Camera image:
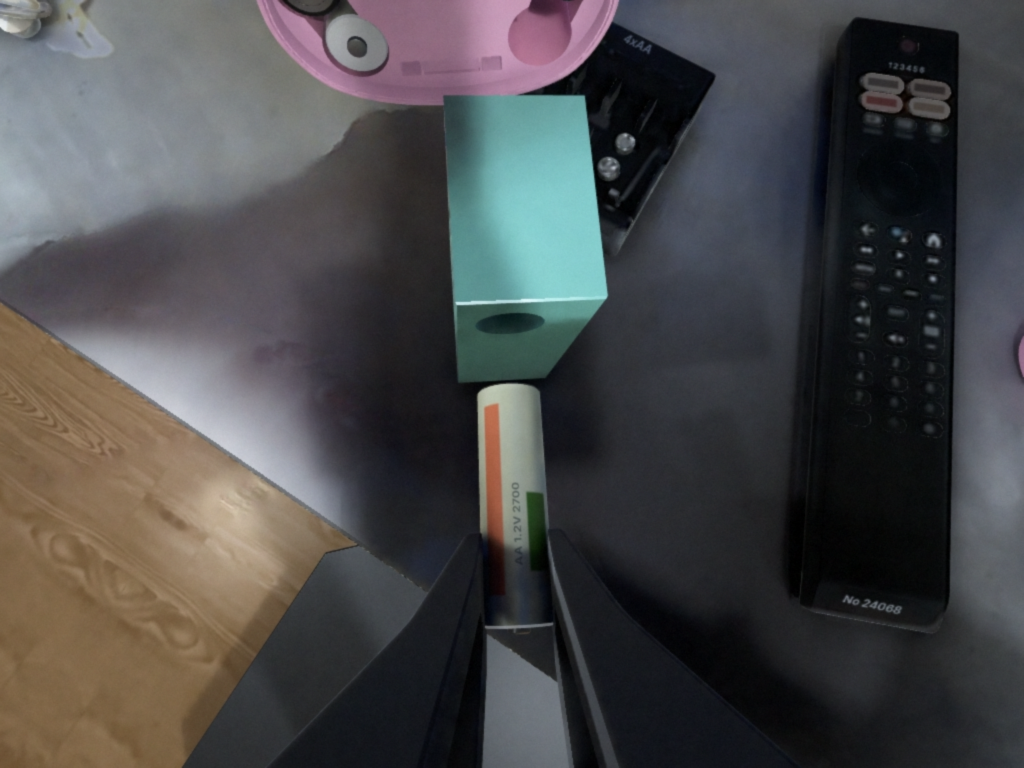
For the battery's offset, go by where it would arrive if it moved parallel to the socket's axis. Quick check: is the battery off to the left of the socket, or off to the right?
It's off to the left.
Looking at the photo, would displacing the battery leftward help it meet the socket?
No
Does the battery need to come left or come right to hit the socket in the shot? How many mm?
Right, 2 mm
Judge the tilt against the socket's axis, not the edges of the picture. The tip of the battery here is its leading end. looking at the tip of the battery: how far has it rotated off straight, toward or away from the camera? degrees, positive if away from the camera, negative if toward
+11°
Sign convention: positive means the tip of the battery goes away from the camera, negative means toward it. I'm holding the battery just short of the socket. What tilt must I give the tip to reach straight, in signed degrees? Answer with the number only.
-11
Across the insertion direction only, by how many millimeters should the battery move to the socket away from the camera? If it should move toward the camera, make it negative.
+10 mm
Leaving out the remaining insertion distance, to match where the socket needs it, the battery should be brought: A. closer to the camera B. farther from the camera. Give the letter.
B
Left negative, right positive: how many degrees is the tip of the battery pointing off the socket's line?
2°
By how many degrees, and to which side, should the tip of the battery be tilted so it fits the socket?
2° to the left
